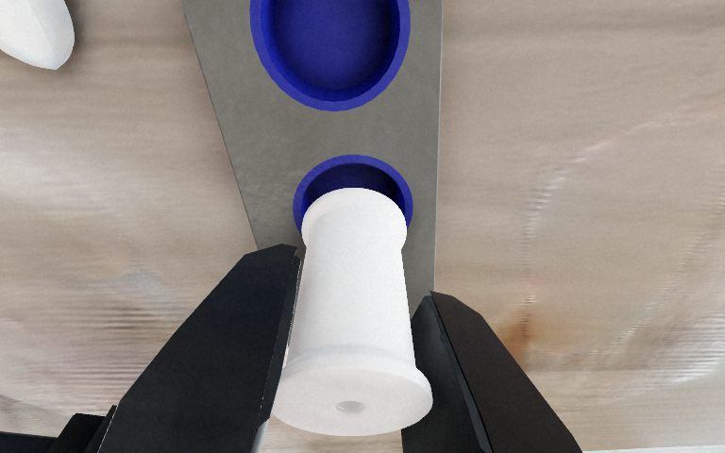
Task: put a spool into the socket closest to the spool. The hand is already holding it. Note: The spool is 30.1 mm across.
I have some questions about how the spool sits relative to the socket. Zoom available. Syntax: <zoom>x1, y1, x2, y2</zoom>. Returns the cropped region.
<zoom>140, 23, 570, 453</zoom>
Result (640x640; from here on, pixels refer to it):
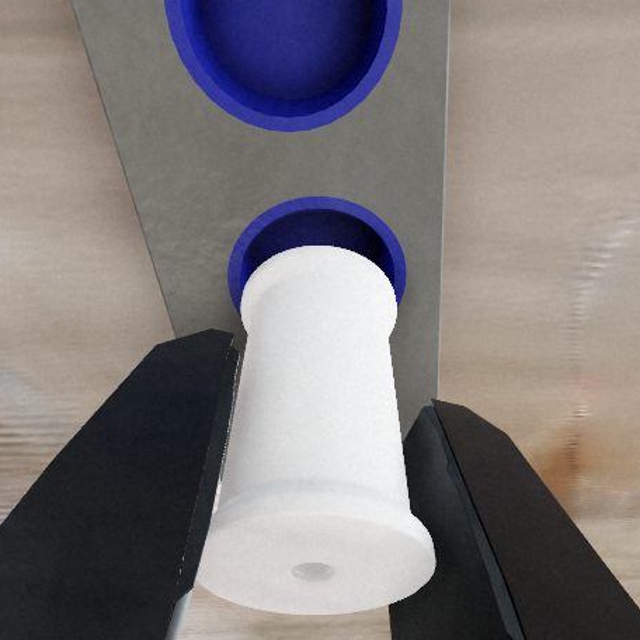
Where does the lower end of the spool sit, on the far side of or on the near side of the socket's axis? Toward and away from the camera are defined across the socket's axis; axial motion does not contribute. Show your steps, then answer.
Leading end at [319, 308], socket at [317, 282]
Gap along the axis ≈ 3.5 mm
Pushed straight in, it lands at [318, 299]
Its miss has a component of 17.1 px to the far side
Scale that way ≈ 4.31 px/mm
Offset = 17.1 / 4.31 = 4.0 mm
So: Far side
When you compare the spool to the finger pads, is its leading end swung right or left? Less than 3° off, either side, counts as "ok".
ok
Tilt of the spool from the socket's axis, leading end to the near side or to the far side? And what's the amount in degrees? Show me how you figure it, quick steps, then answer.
Leading end at [319, 308]
30 mm back along its center line: [315, 439]
If it were straight, that would be at [325, 417]
The difference has a component of 22.7 px to the far side
At about 4.86 px/mm, that's 22.7 / 4.86 = 4.7 mm
Its back end leans asin(4.7 / 30) = 9° that way, so its leading end points to the near side
So: 9° to the near side
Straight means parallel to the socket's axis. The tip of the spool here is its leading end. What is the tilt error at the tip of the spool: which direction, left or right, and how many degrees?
Right, 3°
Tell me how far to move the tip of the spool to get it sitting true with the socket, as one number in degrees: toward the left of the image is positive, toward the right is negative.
3°
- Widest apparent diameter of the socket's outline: 155 px
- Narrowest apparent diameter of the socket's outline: 135 px
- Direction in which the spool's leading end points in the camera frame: [0.00, -0.65, 0.76]
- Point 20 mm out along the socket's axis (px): [321, 341]
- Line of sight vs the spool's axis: 41°
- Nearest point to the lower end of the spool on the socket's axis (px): [318, 290]
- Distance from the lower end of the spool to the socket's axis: 4.0 mm
